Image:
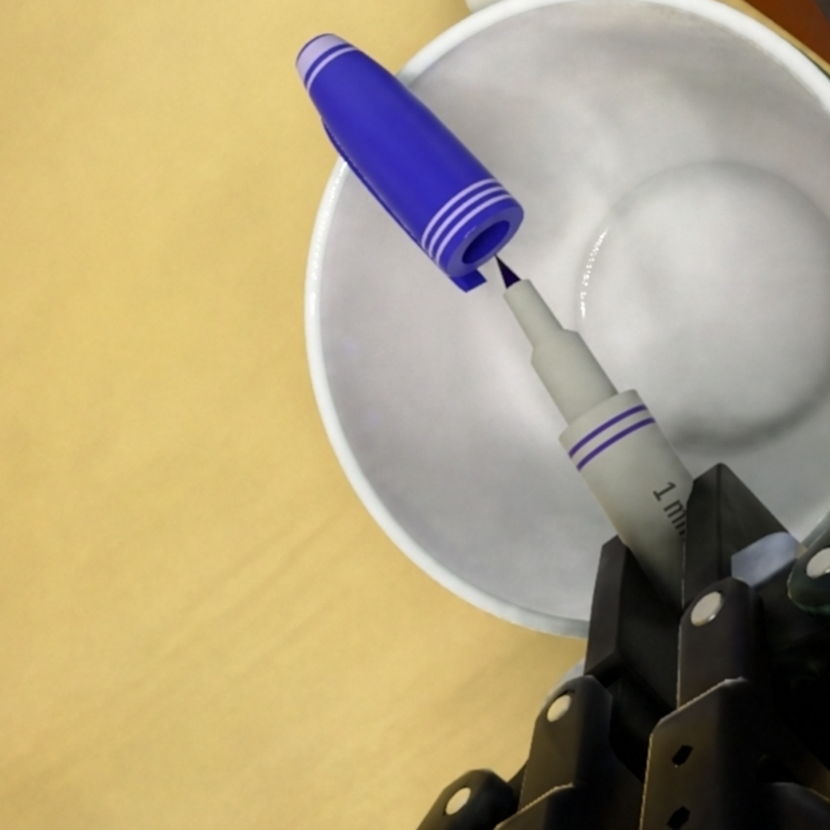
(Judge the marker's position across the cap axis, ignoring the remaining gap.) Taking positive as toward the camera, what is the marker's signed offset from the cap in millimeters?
-1.5 mm
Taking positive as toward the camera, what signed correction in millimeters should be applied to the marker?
+1.5 mm
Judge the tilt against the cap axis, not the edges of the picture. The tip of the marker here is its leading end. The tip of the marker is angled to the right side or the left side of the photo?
It is angled to the right side.
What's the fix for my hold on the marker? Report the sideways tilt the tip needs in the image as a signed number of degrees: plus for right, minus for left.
-9°
